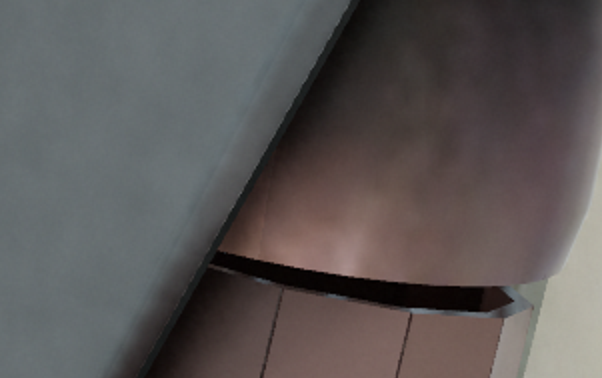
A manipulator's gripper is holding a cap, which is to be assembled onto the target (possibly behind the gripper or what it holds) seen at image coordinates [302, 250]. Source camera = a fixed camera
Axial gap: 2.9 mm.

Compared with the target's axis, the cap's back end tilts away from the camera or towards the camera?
towards

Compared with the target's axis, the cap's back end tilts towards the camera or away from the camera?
towards

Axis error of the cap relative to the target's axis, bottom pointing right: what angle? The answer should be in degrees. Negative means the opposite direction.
2

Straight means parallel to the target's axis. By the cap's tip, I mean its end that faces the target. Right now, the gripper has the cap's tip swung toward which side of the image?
Right

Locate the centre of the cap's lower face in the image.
(309, 212)

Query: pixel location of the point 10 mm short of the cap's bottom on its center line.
(334, 79)

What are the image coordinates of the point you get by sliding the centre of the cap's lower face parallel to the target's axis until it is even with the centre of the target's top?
(301, 249)
